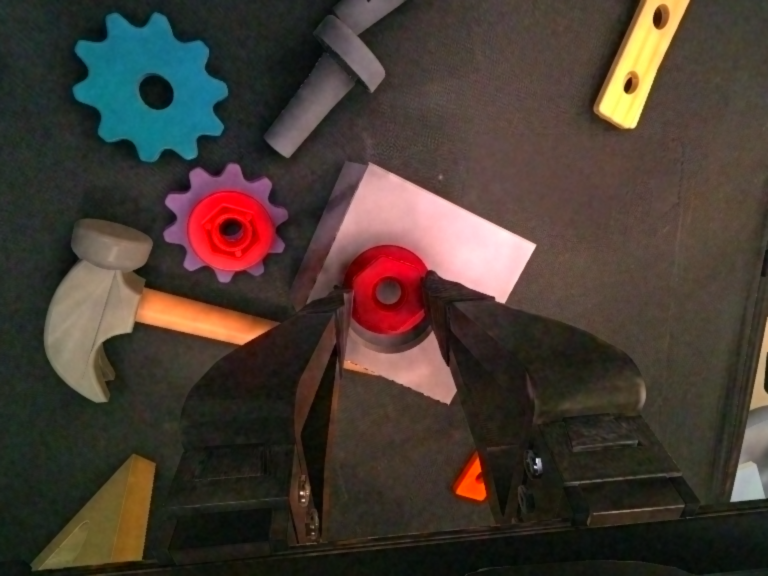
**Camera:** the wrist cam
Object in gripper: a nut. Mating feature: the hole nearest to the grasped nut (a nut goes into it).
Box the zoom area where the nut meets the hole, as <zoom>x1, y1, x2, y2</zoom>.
<zoom>290, 160, 530, 400</zoom>
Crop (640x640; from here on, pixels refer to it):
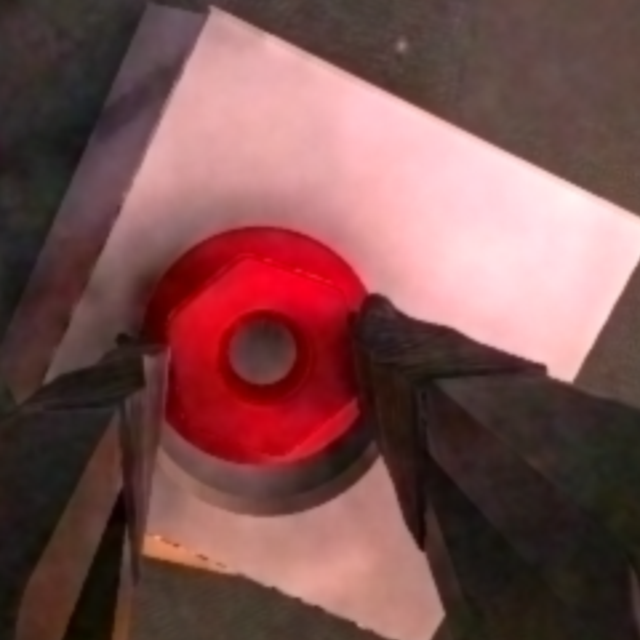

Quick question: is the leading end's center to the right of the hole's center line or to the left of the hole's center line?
left

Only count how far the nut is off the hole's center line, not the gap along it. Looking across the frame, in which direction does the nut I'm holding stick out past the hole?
To the left.

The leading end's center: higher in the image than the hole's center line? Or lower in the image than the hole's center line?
higher

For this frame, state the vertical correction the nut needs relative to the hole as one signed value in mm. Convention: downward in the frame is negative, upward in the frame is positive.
-7.1 mm
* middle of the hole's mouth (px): (267, 390)
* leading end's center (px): (260, 346)
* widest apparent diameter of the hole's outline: 267 px
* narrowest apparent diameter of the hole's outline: 256 px
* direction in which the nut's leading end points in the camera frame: [-0.03, -0.11, 0.99]
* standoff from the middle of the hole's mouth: 1.7 mm
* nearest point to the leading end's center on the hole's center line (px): (268, 393)
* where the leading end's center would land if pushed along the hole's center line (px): (259, 343)
